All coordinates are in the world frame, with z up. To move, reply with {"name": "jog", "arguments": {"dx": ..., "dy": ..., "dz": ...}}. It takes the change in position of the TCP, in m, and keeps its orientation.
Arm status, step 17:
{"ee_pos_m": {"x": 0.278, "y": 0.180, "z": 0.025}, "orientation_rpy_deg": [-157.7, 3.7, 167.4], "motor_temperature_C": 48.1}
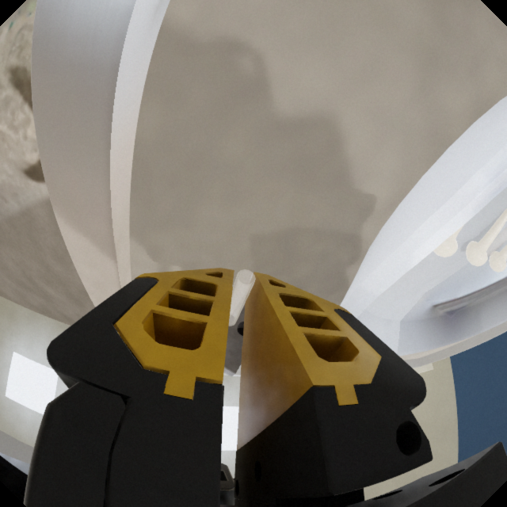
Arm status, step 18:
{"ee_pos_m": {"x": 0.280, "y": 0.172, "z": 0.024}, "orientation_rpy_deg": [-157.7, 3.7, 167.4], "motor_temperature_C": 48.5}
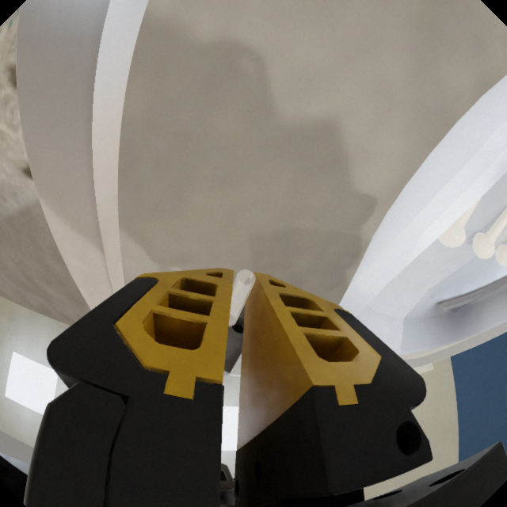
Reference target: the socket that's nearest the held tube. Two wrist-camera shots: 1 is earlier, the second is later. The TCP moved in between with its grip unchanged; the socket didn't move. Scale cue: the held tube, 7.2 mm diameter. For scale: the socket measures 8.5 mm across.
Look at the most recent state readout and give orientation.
[-157.7, 3.7, 167.4]

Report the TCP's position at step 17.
{"x": 0.278, "y": 0.180, "z": 0.025}

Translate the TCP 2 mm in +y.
{"name": "jog", "arguments": {"dx": 0.000, "dy": 0.002, "dz": 0.000}}
